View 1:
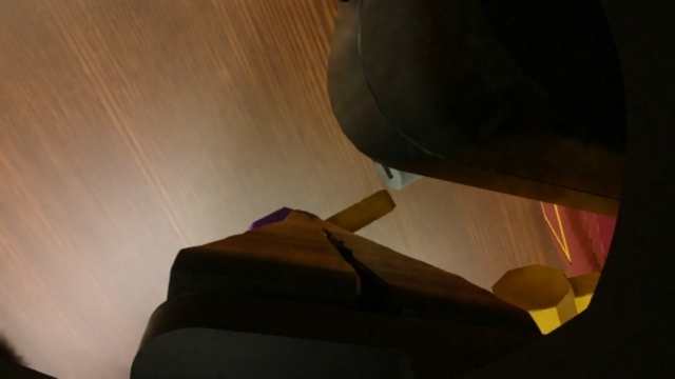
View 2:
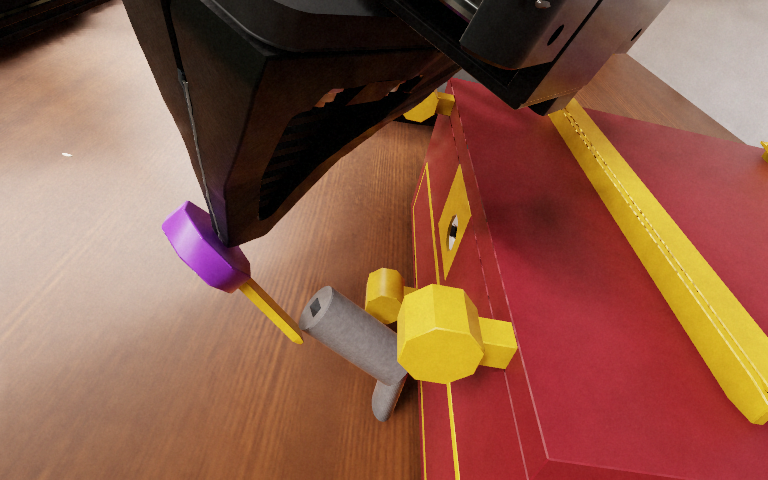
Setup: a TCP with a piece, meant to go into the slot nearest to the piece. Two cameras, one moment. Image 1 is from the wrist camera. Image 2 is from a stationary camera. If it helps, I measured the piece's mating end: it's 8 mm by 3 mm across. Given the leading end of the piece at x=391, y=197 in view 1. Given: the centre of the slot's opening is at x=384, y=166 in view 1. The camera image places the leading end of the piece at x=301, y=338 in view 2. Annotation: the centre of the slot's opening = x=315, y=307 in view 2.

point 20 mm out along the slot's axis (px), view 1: x=330, y=194
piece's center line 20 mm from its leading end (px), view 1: x=343, y=224
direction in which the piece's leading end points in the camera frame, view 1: [0.80, -0.41, 0.44]
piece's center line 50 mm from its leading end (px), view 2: x=184, y=222
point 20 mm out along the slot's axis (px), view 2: x=266, y=273
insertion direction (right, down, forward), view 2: [0.72, 0.58, 0.38]
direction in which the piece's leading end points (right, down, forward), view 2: [0.57, 0.72, 0.40]
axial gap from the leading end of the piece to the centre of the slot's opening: 0.5 mm
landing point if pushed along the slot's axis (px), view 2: x=302, y=339
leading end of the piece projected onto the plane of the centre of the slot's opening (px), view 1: x=392, y=197
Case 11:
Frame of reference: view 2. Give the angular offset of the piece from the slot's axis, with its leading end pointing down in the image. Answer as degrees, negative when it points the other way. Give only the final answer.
11
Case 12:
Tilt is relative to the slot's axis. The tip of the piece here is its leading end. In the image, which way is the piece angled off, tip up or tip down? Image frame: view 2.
Tip down
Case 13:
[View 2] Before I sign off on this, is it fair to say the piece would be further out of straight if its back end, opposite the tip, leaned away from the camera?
No
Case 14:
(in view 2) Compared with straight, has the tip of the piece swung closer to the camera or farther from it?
farther
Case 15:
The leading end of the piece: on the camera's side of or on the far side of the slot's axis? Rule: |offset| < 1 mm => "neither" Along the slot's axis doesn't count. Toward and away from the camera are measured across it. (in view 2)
camera's side
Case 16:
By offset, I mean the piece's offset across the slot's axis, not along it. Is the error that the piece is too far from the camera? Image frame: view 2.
No
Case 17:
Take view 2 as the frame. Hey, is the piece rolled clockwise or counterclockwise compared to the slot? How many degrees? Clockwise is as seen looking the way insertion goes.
counterclockwise, 1 deg
